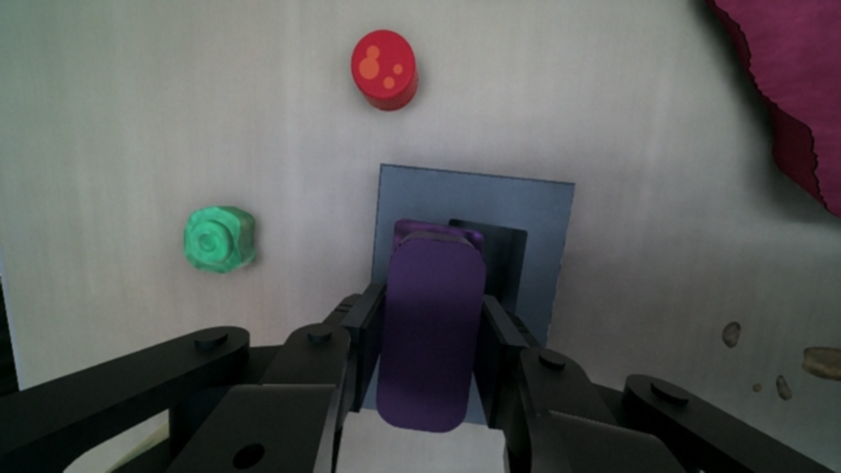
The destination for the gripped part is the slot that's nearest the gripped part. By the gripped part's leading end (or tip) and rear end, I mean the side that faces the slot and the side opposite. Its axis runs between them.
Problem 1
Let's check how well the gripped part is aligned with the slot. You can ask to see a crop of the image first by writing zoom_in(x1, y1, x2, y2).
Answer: zoom_in(230, 110, 590, 470)
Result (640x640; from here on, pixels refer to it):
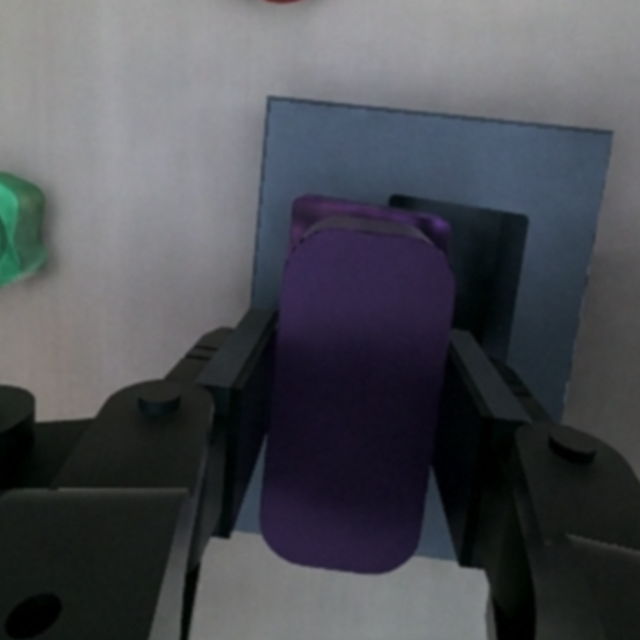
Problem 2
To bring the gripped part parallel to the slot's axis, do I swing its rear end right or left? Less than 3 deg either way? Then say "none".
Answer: none
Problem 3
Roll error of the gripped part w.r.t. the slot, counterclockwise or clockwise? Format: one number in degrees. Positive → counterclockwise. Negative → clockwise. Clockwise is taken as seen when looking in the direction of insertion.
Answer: 0
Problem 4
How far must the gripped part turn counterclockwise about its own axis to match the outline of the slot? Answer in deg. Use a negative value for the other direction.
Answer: 0
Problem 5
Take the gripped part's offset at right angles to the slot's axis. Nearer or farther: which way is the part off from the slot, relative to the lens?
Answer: Nearer
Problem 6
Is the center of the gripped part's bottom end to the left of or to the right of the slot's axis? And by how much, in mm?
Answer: 20.1 mm left
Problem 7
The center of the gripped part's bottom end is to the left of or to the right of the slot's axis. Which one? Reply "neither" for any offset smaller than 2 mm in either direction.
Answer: Left
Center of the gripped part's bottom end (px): (354, 336)
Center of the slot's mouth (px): (440, 338)
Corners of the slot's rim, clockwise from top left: (389, 193), (530, 209), (488, 472), (358, 455)
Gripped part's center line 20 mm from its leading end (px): (353, 372)
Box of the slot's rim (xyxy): [358, 193, 530, 472]
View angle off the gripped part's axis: 20 deg
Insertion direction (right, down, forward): [0.05, -0.13, 0.99]
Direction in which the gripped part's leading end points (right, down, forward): [0.04, -0.12, 0.99]
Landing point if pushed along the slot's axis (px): (354, 334)
